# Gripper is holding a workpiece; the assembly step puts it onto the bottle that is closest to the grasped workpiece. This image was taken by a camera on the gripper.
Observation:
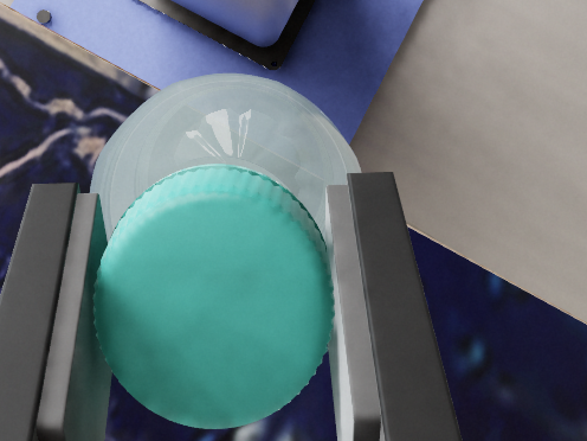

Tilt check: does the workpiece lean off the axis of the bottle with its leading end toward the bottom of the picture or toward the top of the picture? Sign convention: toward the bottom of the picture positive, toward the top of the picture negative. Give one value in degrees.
-5.5
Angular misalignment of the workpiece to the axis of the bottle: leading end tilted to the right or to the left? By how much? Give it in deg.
left, 0.1°
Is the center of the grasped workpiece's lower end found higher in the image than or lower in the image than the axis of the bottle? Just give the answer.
lower
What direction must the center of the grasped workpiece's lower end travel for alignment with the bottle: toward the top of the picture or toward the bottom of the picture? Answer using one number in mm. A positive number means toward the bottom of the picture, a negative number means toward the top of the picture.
-0.6
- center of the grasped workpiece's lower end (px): [217, 275]
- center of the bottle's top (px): [218, 253]
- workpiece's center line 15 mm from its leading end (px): [213, 306]
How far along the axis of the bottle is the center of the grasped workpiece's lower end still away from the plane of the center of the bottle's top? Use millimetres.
Unclear from nearly end-on: about 13 to 31 mm. A look from the side would help.
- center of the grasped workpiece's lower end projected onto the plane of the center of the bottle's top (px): [221, 257]
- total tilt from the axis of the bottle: 5.5°
